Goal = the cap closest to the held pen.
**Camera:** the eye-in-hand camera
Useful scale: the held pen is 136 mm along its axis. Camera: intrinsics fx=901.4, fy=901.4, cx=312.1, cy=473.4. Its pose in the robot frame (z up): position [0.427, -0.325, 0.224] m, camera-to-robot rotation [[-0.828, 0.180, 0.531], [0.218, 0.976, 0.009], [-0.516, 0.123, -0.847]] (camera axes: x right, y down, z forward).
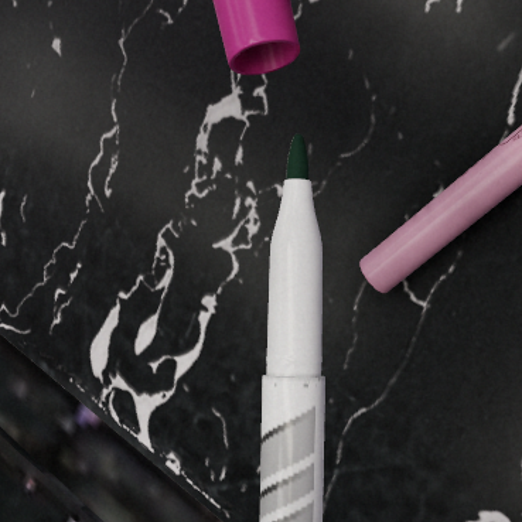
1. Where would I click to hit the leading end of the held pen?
(298, 133)
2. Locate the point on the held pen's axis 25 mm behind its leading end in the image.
(295, 303)
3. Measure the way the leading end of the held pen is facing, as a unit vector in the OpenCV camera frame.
[0.02, -0.99, -0.16]
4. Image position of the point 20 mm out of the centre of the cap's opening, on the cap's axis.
(295, 191)
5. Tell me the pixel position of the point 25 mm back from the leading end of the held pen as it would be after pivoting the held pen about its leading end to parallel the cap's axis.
(335, 296)
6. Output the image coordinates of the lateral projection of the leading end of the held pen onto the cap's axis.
(281, 131)
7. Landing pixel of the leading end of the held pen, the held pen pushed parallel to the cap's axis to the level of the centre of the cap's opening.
(282, 61)
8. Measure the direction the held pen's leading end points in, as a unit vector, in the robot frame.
[-0.28, -0.96, 0.00]
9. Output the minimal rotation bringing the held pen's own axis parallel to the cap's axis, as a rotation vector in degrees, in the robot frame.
[-1, 0, 16]
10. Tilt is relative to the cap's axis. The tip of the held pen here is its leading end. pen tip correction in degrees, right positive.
-15
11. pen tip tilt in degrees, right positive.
15
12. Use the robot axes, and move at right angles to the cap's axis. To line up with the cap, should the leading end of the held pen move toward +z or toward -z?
+z
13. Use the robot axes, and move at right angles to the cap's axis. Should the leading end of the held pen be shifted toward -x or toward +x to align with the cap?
+x
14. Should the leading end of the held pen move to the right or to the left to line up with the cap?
Left
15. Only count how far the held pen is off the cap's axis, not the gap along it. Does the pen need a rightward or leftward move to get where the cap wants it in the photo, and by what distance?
Leftward, 2 mm
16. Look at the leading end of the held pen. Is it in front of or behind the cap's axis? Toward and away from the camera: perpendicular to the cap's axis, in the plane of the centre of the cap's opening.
Behind
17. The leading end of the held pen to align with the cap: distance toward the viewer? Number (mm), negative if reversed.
+3
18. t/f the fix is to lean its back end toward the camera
true
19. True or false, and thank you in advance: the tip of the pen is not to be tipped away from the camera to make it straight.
False
